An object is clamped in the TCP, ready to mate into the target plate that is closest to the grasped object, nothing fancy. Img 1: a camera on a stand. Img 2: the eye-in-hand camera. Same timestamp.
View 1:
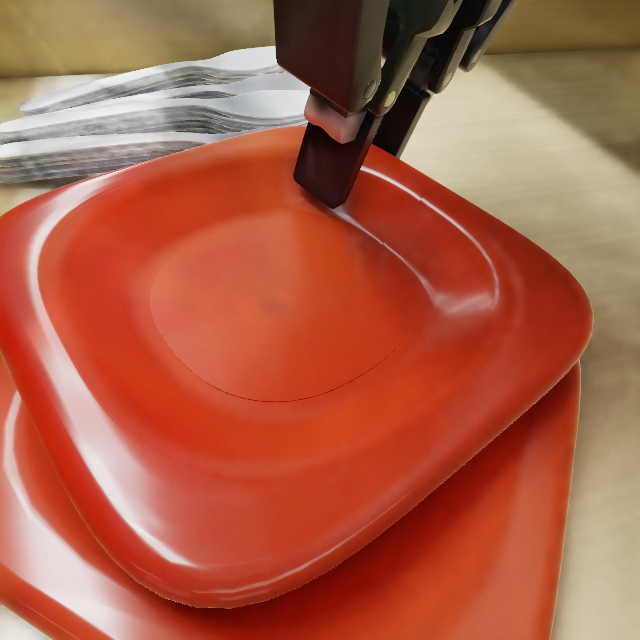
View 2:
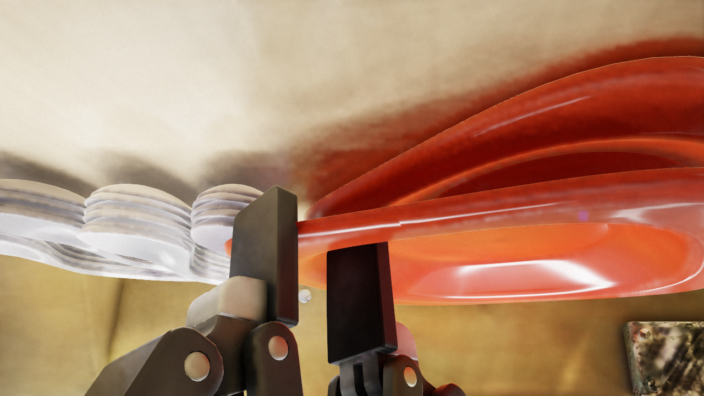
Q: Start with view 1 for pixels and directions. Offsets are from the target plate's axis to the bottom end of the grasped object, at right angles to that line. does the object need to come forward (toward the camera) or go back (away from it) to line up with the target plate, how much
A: forward, 26 mm

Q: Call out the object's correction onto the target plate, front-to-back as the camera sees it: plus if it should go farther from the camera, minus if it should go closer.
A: -26 mm

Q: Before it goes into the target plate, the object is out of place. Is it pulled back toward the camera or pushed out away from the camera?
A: Pushed out

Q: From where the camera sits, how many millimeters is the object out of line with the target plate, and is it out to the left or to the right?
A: 3 mm, to the left

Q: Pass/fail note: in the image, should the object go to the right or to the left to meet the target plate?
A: To the right
